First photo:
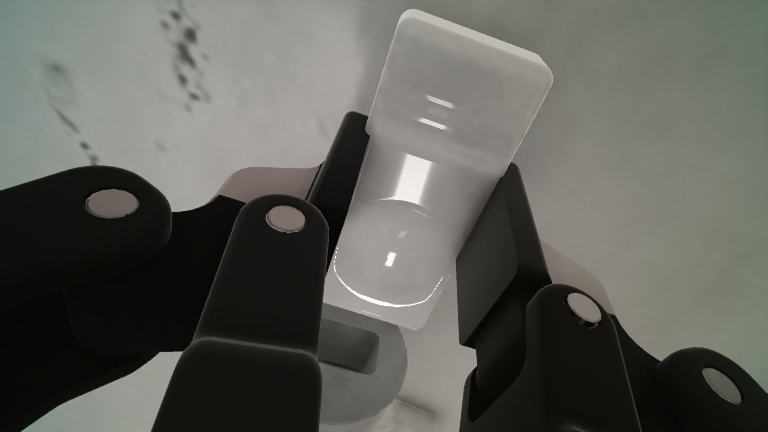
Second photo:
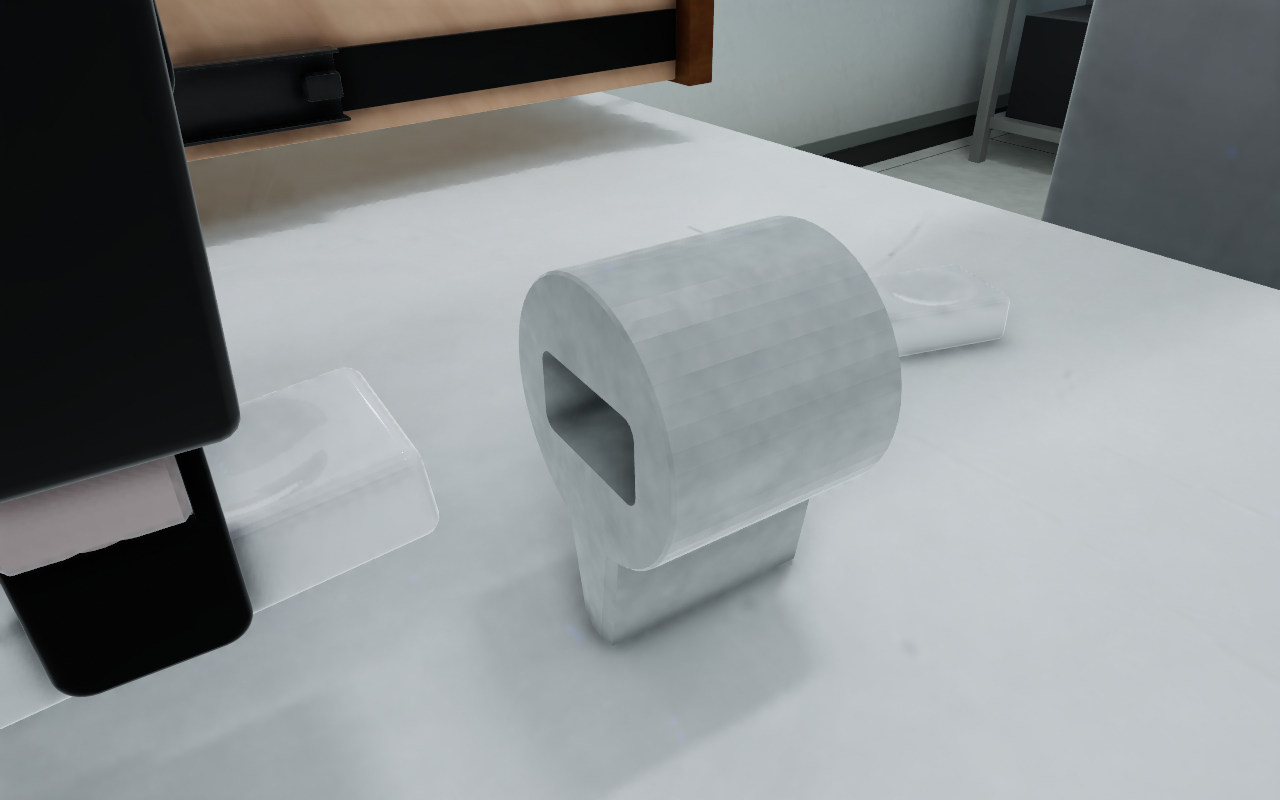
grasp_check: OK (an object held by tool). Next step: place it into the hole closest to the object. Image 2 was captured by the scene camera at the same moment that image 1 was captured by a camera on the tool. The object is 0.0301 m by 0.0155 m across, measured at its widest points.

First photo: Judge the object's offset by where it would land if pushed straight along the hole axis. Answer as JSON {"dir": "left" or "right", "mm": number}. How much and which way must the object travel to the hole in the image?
{"dir": "left", "mm": 5.0}

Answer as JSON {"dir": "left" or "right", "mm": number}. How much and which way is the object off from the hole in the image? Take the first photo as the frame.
{"dir": "right", "mm": 5.0}

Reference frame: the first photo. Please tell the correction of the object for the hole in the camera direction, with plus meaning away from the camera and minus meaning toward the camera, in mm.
+4.7 mm

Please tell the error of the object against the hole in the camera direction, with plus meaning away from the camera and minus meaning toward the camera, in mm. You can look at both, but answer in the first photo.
-4.7 mm

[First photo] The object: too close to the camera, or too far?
Too close

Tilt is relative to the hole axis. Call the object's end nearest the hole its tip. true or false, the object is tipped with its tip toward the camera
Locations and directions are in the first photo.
true

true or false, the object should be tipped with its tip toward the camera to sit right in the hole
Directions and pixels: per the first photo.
false

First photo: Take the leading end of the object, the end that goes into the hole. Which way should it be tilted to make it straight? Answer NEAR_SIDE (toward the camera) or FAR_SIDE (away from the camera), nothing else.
FAR_SIDE

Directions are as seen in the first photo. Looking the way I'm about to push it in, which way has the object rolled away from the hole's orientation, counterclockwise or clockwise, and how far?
Clockwise, 2°.
